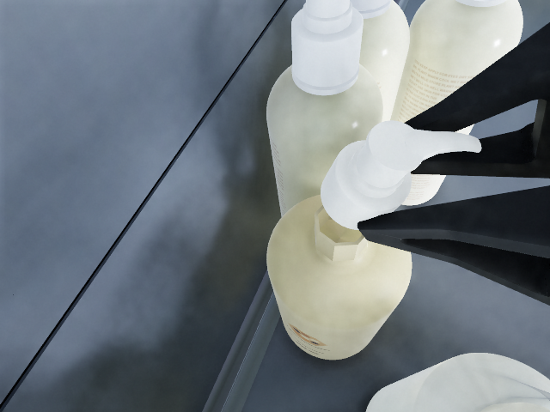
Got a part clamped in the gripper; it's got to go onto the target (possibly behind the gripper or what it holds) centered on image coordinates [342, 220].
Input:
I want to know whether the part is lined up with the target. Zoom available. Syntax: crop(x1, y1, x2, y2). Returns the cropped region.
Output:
crop(230, 100, 450, 320)
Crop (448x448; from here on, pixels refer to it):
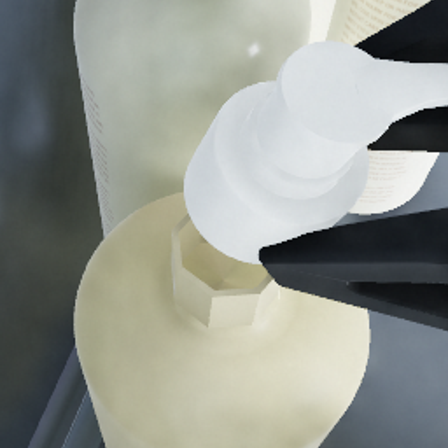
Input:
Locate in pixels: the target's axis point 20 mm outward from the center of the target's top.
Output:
(236, 192)
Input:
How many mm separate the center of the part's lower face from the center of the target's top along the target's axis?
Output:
7 mm
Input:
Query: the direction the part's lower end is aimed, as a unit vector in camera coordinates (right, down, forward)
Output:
[-0.10, 0.37, 0.93]
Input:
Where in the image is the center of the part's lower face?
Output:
(255, 194)
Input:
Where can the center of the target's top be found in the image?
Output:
(228, 245)
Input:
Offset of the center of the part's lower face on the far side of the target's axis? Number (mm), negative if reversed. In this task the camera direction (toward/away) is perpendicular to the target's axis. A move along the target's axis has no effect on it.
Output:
9
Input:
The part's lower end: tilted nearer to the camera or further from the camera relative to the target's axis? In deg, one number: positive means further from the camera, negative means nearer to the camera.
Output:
7
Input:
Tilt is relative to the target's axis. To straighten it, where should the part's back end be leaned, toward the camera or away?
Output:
It should be leaned away from the camera.
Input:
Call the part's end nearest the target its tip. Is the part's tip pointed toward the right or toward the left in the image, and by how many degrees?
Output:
Toward the left, 13°
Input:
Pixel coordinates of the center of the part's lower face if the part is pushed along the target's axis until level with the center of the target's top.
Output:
(252, 211)
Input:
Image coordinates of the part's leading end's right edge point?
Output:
(326, 213)
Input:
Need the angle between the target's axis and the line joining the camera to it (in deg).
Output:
29 degrees
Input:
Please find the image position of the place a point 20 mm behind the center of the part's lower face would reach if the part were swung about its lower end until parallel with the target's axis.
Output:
(267, 133)
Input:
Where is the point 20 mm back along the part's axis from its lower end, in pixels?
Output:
(291, 149)
